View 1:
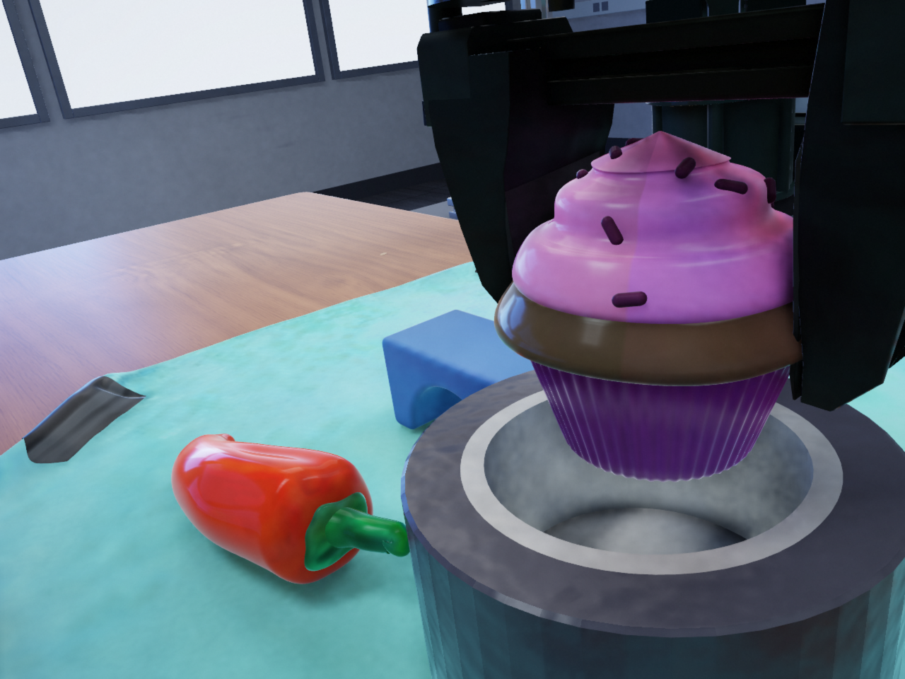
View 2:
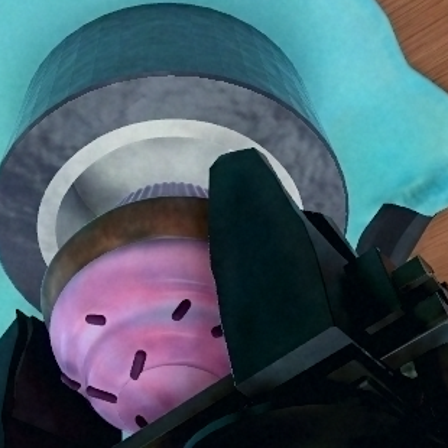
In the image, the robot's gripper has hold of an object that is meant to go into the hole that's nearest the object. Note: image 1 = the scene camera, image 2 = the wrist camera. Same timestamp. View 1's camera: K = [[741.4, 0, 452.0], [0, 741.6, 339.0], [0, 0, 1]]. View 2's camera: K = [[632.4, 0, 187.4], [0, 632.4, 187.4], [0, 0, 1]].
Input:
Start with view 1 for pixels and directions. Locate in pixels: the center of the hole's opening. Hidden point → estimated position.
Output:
(639, 452)
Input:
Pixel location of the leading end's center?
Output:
(655, 437)
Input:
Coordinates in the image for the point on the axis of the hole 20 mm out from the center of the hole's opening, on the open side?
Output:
(637, 346)
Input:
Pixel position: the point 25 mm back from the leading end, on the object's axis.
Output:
(657, 297)
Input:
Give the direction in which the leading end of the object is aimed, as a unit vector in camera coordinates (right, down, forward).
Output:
[0.09, 0.93, 0.36]
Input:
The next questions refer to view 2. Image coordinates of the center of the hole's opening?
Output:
(171, 236)
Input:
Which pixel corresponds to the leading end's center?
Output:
(172, 235)
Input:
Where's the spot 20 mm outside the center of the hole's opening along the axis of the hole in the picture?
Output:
(173, 297)
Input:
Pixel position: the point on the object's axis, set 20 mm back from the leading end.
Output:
(173, 296)
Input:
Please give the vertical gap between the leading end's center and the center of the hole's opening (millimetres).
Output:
3
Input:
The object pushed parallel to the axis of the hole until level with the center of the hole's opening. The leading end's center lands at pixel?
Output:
(172, 227)
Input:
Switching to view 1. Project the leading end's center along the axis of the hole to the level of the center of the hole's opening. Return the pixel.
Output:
(656, 451)
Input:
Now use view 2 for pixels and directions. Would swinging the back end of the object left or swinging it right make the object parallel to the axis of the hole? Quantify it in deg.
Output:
1° right
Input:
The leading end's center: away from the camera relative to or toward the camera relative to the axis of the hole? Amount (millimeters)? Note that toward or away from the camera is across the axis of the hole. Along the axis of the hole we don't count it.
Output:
3 mm toward
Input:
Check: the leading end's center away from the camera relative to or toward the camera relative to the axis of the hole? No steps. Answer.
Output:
Toward
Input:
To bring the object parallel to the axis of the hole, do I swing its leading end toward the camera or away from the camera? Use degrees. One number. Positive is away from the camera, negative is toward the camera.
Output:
-1
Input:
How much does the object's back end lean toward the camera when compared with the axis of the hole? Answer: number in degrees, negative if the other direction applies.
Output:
1
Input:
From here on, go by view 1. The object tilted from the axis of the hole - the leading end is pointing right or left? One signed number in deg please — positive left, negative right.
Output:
1
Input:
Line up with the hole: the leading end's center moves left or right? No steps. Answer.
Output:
Left
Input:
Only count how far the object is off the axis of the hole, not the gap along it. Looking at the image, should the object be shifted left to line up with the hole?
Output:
Yes
